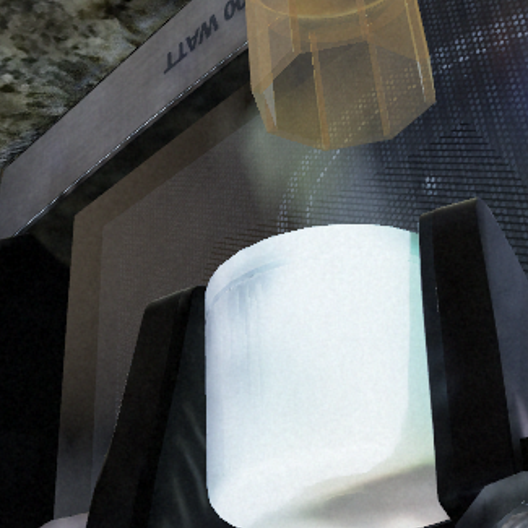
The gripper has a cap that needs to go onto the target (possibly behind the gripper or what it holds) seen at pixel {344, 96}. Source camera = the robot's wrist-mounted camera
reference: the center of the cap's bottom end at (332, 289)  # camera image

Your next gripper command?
Move the cap 4.7 mm to the right and 2.7 mm nearer to the camera. Then slide it straight on.
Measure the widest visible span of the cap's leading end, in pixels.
253
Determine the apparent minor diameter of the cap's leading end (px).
121
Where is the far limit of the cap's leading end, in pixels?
(341, 343)
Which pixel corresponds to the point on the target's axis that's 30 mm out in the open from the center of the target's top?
(375, 300)
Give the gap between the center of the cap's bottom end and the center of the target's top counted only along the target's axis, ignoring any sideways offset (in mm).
26.6
